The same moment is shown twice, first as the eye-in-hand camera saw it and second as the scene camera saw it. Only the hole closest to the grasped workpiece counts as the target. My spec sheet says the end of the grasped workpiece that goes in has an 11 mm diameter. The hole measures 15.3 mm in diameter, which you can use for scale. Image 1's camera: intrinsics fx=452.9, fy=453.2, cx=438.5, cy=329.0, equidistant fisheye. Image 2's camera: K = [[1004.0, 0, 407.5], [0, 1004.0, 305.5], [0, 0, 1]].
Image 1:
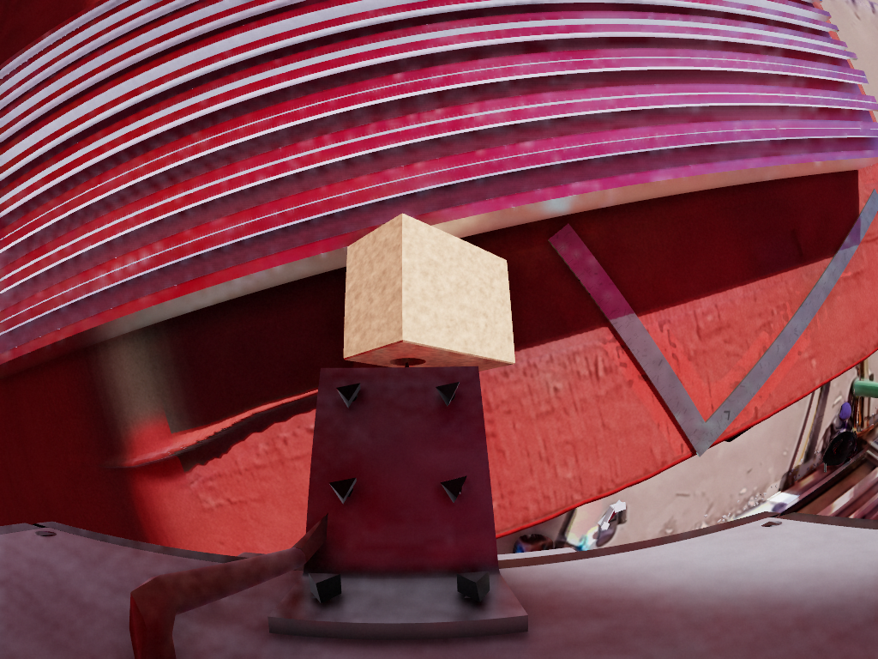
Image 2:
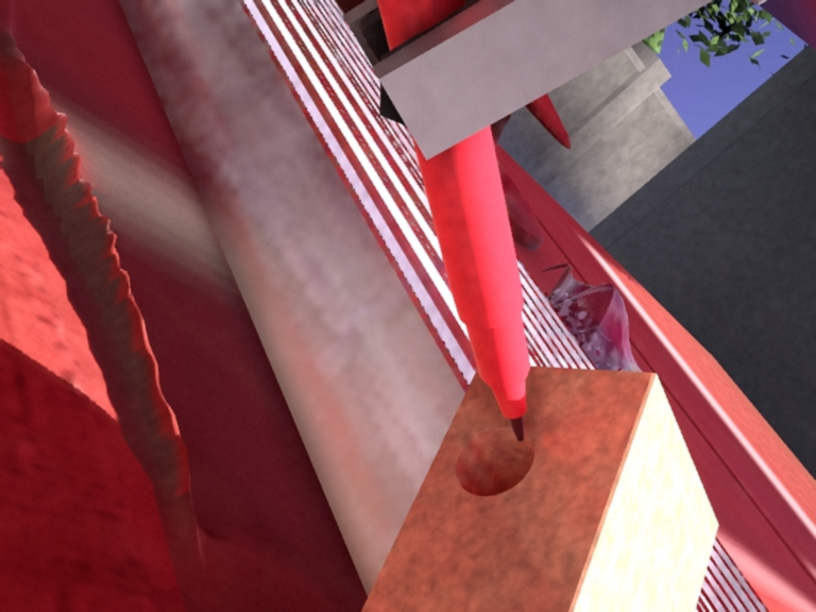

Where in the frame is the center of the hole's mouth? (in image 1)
[407, 361]

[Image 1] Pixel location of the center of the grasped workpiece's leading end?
[406, 361]

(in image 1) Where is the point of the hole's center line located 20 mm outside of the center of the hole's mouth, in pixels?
[408, 410]

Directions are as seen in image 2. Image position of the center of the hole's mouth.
[494, 460]

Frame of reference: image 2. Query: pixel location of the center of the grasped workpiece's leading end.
[521, 441]

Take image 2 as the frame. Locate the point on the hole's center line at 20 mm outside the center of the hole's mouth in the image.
[452, 391]

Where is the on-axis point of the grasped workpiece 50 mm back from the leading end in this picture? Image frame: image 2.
[469, 213]

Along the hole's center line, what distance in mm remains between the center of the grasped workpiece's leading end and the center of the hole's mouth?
1 mm

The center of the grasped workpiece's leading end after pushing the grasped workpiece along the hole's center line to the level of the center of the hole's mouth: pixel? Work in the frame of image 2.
[523, 445]

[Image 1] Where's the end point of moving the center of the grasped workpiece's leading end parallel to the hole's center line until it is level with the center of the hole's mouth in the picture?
[406, 358]

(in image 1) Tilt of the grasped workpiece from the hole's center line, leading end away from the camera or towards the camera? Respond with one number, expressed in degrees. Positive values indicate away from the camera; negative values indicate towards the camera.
+12

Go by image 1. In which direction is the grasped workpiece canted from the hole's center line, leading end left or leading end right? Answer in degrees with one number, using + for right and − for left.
0

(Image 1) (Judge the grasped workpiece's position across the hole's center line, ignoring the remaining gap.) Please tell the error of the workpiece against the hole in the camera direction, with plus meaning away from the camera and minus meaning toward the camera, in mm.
-6 mm

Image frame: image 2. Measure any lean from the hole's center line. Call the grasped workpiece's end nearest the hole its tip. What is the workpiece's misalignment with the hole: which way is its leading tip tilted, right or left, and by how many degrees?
Left, 12 degrees
